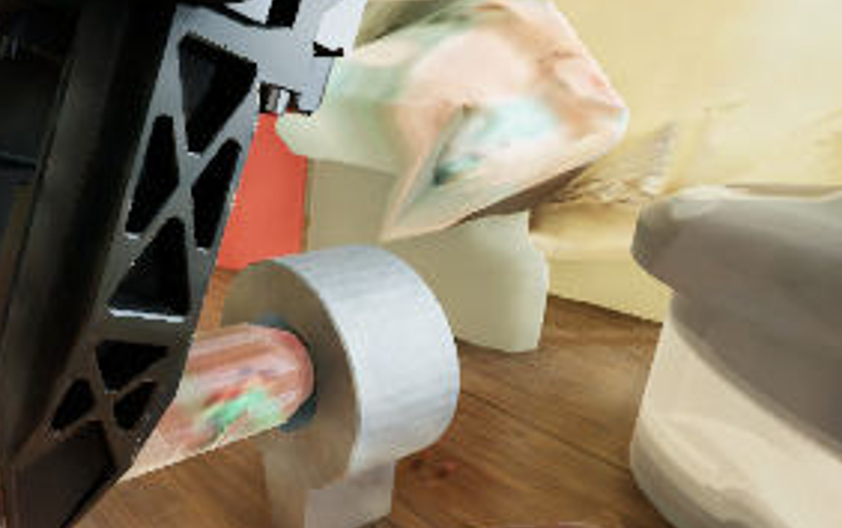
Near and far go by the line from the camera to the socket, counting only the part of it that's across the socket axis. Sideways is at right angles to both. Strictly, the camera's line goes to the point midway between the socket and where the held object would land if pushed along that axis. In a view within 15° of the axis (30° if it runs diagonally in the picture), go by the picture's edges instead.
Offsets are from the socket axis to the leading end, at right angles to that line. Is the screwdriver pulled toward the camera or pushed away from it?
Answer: pulled

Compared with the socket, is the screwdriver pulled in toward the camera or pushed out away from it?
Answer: Pulled in
